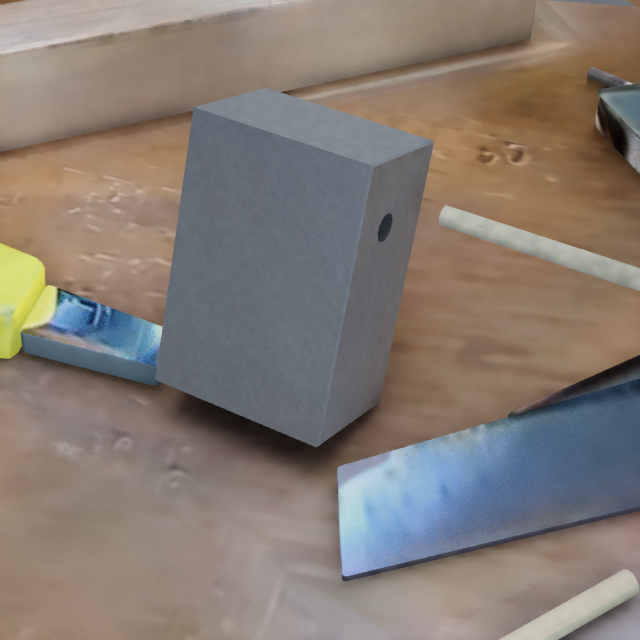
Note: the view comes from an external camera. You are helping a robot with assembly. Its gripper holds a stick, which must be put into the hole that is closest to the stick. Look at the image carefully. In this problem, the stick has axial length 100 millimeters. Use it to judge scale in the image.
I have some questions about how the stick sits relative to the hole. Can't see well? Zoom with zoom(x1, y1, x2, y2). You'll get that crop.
zoom(310, 90, 560, 340)
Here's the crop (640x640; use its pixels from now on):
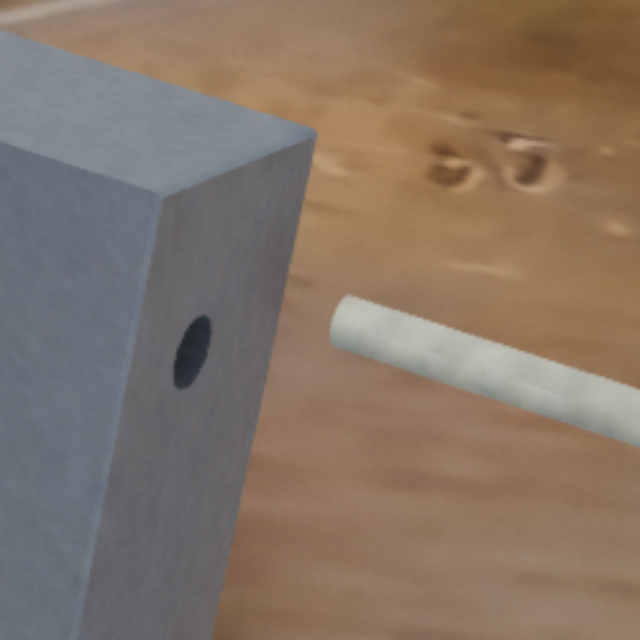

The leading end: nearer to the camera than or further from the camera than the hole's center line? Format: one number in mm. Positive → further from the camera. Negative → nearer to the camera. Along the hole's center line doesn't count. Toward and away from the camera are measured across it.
-1

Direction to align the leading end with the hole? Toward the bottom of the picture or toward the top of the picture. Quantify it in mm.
down, 7 mm

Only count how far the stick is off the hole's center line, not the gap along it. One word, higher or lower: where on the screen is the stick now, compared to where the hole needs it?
higher

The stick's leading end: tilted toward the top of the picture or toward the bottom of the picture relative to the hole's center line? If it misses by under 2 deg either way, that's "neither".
neither

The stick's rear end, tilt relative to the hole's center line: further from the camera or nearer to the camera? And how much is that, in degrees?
0 deg
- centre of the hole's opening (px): (192, 352)
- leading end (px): (341, 320)
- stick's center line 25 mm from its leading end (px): (597, 404)
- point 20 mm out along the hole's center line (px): (388, 420)
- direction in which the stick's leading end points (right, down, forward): [-0.86, -0.32, 0.39]
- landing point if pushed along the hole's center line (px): (215, 278)
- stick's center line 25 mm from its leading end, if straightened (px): (596, 406)
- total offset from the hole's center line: 7 mm
